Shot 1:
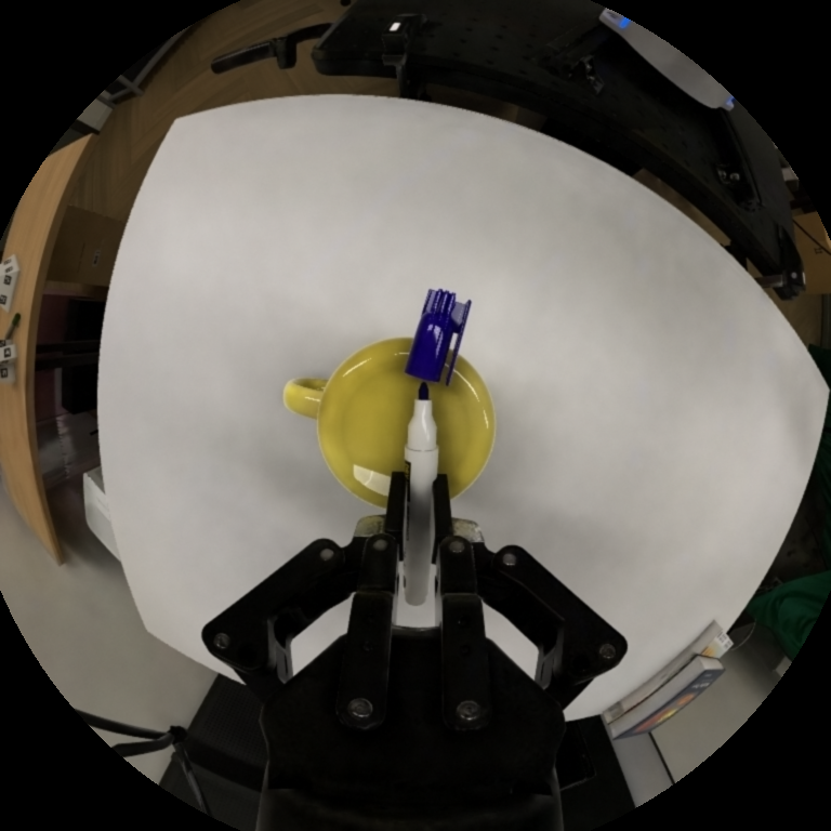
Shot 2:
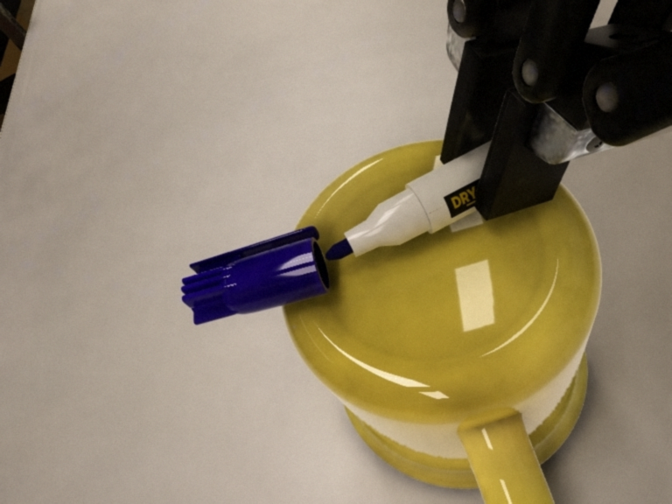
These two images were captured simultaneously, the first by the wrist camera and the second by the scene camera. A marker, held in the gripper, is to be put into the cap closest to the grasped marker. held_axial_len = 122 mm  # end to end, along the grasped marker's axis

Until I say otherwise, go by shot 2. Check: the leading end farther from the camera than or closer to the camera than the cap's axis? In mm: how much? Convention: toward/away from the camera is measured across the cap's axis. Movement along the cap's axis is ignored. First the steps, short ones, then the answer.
Shot 2: leading end at [325, 258], cap at [321, 264]
Shot 1: leading end at [423, 381], cap at [421, 377]
Let g be the gap along the axis, d the offset away from shot 2's camera, and s the offset downward in shot 2
s ≈ -1.5 mm
In shot 2 it looks 1.5 mm out along the axis: 0.98 g + 0.18 d = 1.5
In shot 1 it looks 1.6 mm across the axis (right is positive): 0.54 d - 0.84 s = 1.6
Solving: g = 1.4 mm, d = 0.6 mm
Answer: 0.6 mm farther
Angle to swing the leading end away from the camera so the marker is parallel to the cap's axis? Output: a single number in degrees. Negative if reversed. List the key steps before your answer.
If it were straight, the marker would be seen about 80° from end-on
It's seen about 89° from end-on
Its back end leans 89 - 80 = 9° farther from the camera, so its leading end points closer to the camera
Answer: 9
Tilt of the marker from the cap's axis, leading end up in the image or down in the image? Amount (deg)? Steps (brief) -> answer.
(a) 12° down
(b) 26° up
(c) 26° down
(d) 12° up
Leading end at [325, 258]
30 mm back along its center line: [423, 206]
If it were straight, that would be at [433, 227]
The difference has a component of 23.1 px up in the image
At about 3.76 px/mm, that's 23.1 / 3.76 = 6.1 mm
Its back end leans asin(6.1 / 30) = 12° that way, so its leading end points down in the image
Answer: a
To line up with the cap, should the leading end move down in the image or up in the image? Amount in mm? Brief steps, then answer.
Leading end at [325, 258], cap at [321, 264]
Gap along the axis ≈ 1.4 mm
Pushed straight in, it lands at [320, 259]
Its miss has a component of 5.5 px up in the image
Scale that way ≈ 3.71 px/mm
Offset = 5.5 / 3.71 = 1.5 mm
Answer: 1.5 mm down
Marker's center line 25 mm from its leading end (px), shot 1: [422, 438]
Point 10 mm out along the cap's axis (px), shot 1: [414, 399]
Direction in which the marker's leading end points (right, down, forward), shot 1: [0.03, -0.98, -0.21]
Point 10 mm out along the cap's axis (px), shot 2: [356, 254]
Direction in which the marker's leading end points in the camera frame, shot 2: [-0.89, 0.46, -0.01]
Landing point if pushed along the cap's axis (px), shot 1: [424, 378]
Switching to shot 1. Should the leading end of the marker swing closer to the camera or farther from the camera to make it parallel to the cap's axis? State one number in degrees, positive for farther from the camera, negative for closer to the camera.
1
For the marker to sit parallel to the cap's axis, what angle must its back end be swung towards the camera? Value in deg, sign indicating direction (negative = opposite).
1
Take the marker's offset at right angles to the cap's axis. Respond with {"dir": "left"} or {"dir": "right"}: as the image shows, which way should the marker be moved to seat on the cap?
{"dir": "left"}
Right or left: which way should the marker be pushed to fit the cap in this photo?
It should be pushed to the left.
